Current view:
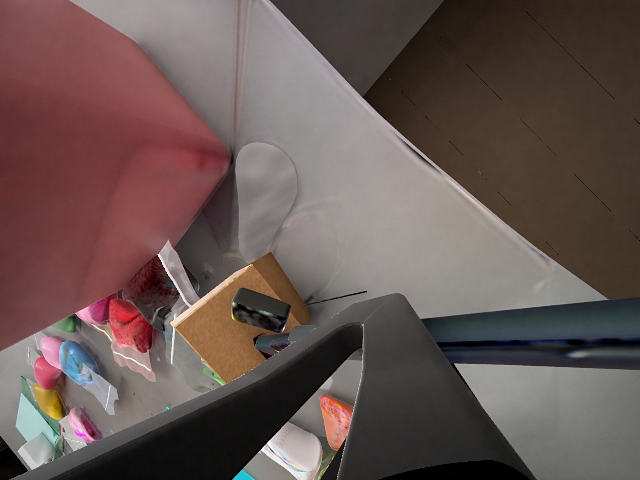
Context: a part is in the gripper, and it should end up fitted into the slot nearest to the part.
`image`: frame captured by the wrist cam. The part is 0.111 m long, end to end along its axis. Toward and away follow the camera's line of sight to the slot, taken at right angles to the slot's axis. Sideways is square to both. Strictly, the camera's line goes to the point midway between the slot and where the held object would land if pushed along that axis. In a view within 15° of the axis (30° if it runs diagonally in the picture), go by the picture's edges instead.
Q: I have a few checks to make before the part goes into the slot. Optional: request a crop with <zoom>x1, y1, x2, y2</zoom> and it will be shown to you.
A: <zoom>210, 310, 310, 410</zoom>
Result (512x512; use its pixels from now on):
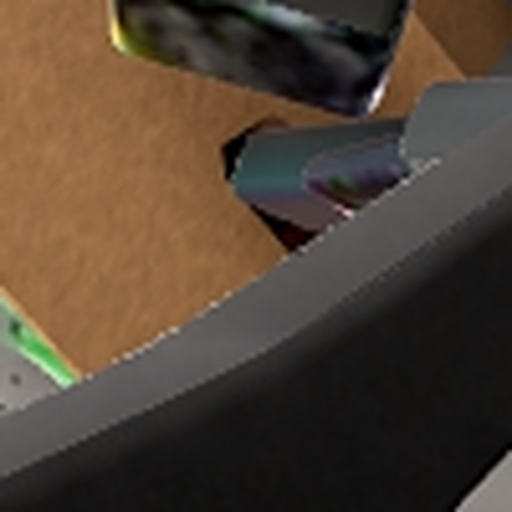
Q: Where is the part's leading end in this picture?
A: [298, 188]
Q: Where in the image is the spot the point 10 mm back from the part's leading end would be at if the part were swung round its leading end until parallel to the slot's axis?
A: [344, 204]
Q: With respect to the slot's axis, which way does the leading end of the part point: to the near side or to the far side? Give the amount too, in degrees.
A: Near side, 6.0°
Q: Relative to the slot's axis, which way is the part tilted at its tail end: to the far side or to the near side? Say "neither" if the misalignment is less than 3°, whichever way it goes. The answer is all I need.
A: Far side
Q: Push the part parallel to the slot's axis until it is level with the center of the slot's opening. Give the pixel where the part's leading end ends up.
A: [291, 186]
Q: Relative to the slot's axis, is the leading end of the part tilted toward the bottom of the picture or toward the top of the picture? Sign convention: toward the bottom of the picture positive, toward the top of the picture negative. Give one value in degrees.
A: 9.3
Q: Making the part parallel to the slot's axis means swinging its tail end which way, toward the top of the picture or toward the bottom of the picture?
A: Down
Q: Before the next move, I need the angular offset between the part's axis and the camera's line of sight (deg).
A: 30.3°
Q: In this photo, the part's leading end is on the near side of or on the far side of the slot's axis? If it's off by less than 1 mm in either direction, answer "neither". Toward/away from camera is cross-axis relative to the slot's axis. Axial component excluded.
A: neither
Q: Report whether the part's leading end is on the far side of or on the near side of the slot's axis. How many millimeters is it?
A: Near side, 0.5 mm
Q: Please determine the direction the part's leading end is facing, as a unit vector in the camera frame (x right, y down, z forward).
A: [-0.66, 0.31, 0.68]
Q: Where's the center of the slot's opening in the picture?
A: [294, 194]
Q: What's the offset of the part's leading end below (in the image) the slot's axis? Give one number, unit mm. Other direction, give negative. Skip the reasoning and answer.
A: -0.5
